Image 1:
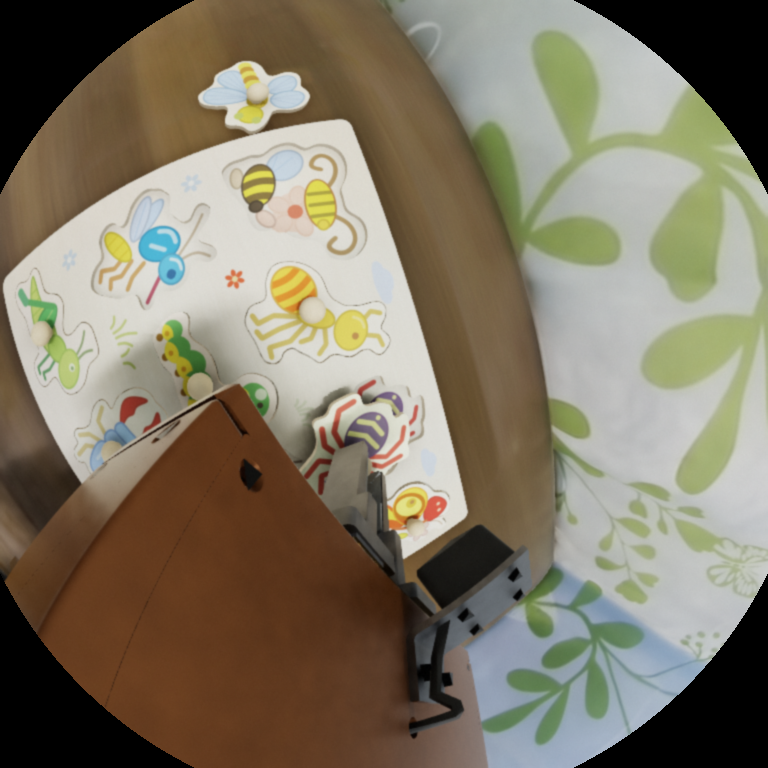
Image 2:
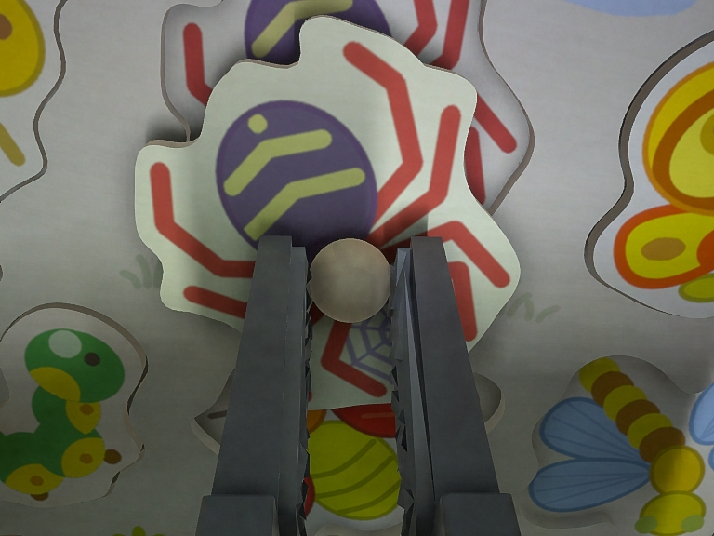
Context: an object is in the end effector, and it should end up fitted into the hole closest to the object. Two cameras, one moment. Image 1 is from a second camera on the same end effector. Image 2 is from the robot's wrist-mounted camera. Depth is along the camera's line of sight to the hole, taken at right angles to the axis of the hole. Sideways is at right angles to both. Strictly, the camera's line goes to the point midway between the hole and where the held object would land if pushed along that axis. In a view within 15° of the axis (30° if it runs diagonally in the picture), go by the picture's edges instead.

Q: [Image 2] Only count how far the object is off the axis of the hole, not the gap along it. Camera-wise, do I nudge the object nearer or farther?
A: nearer
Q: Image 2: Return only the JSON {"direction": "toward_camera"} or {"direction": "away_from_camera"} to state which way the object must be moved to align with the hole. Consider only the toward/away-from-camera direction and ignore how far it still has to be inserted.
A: {"direction": "toward_camera"}
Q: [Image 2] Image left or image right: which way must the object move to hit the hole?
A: Image right
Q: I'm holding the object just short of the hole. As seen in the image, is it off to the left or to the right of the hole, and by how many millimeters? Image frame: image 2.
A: To the left, 5.7 mm
